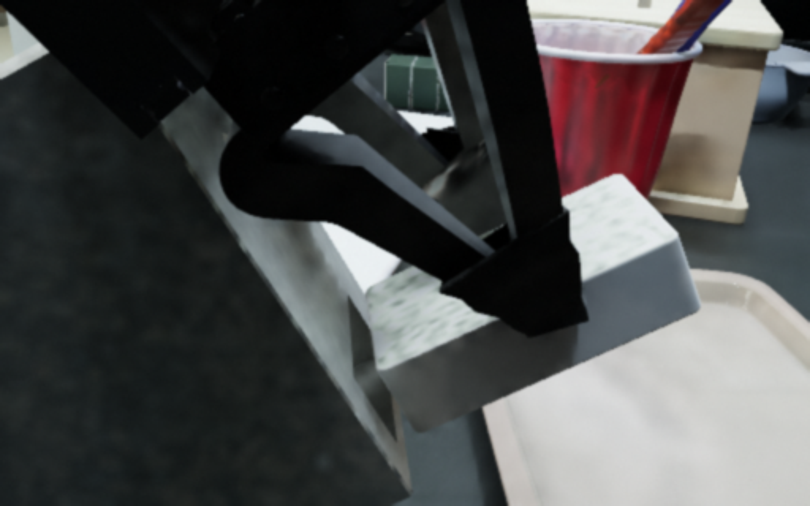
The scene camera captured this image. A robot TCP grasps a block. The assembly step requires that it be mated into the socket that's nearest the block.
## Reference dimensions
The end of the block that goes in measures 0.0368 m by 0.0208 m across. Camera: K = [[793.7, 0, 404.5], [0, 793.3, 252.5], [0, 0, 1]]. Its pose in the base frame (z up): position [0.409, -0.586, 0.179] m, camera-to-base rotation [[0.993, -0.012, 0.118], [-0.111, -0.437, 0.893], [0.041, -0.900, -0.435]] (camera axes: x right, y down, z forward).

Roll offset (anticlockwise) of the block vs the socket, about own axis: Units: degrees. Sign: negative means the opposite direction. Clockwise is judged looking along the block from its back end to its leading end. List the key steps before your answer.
Across its leading end, its midline runs from (369, 327) to (406, 388)
Matched to the socket, that would run from (369, 326) to (406, 389)
So it's rolled about 2° anticlockwise
Final answer: 2
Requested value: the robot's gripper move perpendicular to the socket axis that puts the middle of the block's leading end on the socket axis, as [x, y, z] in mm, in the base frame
[-0.2, 0.4, 0.3]
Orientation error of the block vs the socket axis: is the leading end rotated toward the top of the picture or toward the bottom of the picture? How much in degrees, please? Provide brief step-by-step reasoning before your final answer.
Leading end at (388, 358)
50 mm back along its center line: (577, 271)
If it were straight, that would be at (576, 269)
The difference has a component of 2.7 px toward the bottom of the picture
At about 4.26 px/mm, that's 2.7 / 4.26 = 0.6 mm
Its back end leans asin(0.6 / 50) = 1° that way, so its leading end points toward the top of the picture
Final answer: 1 deg up
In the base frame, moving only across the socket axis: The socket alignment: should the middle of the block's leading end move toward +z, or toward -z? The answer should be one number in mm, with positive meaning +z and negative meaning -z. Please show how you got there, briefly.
Move toward the bottom of the picture ≈ -0.6 mm, along [0.40, -0.54, -0.74]
Move further from the camera ≈ 0.2 mm, along [0.27, 0.84, -0.46]
z: -0.6 × -0.74 + 0.2 × -0.46 = 0.4 mm
Final answer: 0.4
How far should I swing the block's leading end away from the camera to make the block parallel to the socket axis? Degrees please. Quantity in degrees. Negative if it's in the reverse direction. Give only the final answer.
1
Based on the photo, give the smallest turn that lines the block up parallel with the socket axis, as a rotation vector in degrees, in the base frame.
[0, -1, 0]
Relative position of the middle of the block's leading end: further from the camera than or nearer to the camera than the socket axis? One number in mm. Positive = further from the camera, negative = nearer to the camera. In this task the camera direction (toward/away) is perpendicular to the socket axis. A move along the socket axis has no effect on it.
-0.2
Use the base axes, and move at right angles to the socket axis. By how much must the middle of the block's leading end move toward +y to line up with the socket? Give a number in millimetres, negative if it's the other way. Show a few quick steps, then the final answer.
Move toward the bottom of the picture ≈ -0.6 mm, along [0.40, -0.54, -0.74]
Move further from the camera ≈ 0.2 mm, along [0.27, 0.84, -0.46]
y: -0.6 × -0.54 + 0.2 × 0.84 = 0.5 mm
Final answer: 0.5
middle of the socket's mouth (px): (371, 364)
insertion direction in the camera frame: [-0.89, 0.44, 0.12]
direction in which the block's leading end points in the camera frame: [-0.90, 0.43, 0.11]
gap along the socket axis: 4.5 mm
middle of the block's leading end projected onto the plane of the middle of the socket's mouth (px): (371, 366)
